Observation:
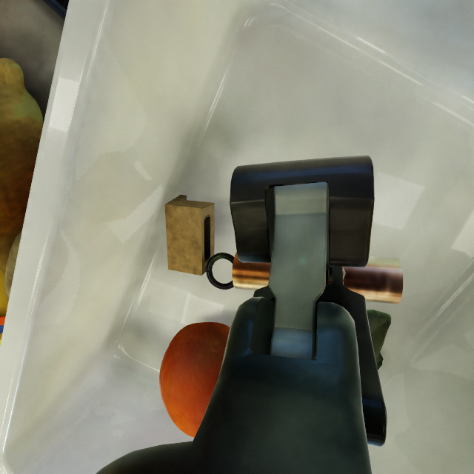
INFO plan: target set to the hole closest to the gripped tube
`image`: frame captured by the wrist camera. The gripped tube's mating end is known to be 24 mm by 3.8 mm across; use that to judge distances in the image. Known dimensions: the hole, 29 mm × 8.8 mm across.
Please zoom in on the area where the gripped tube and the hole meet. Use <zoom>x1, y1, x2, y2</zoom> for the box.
<zoom>130, 190, 320, 380</zoom>
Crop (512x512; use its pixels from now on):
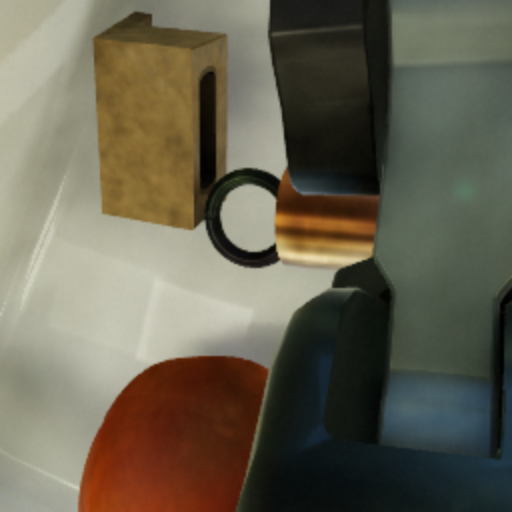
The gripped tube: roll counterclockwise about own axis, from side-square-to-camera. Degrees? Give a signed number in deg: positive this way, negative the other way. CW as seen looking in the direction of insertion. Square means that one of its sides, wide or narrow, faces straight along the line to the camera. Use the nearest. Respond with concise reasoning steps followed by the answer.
Across its leading end, its midline runs from (204, 192) to (204, 237)
Square to the camera, that would run from (206, 191) to (202, 237)
So it's rolled about 13° counterclockwise
So: 13
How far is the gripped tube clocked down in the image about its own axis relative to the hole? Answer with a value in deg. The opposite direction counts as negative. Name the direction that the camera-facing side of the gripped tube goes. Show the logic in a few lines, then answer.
Across its leading end, its midline runs from (204, 192) to (204, 237)
Matched to the hole, that would run from (202, 193) to (206, 235)
So it's rolled about 11° up in the image
So: -11
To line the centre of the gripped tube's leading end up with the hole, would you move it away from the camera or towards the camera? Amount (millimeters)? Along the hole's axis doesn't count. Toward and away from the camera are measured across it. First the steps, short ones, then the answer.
Leading end at (204, 214), hole at (207, 131)
Gap along the axis ≈ 0.9 mm
Pushed straight in, it lands at (201, 214)
Its miss has a component of 7.3 px away from the camera
Scale that way ≈ 1.69 px/mm
Offset = 7.3 / 1.69 = 4.3 mm
So: 4.3 mm towards
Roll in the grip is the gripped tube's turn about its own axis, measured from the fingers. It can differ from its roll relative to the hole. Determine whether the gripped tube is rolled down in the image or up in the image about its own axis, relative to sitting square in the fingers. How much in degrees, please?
14° up
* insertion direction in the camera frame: [-0.94, -0.13, 0.31]
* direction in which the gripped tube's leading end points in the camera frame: [-0.95, -0.03, 0.31]
